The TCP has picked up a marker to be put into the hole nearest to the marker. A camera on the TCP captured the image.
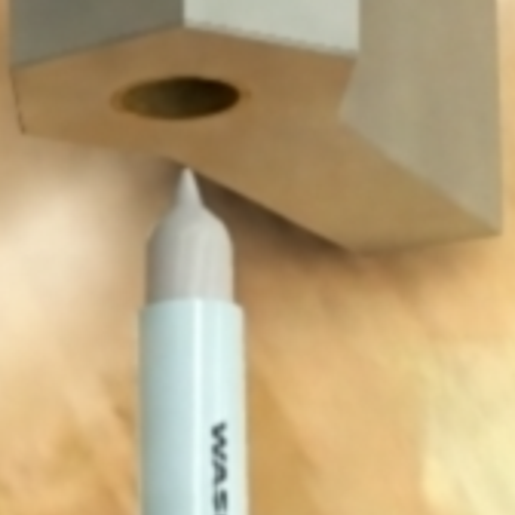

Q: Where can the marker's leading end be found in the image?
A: (186, 169)
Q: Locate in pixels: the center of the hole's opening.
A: (180, 99)
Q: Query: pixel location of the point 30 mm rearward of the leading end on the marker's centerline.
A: (190, 464)
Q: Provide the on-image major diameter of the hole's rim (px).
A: 121 px
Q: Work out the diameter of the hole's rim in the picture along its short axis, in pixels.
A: 41 px
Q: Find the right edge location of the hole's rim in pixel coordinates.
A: (240, 96)
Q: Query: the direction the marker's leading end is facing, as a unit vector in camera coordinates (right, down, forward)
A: [0.00, -0.99, 0.13]
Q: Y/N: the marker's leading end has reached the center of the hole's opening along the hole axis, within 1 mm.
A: no
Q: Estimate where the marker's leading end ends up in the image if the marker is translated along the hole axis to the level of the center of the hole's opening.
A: (185, 84)
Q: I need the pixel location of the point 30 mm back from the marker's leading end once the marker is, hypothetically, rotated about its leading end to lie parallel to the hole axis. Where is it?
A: (189, 466)
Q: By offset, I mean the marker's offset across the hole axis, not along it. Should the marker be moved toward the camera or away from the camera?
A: away from the camera
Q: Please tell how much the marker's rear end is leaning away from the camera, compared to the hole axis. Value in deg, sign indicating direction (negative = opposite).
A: -2
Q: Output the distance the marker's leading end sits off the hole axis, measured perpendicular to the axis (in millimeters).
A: 4.1 mm
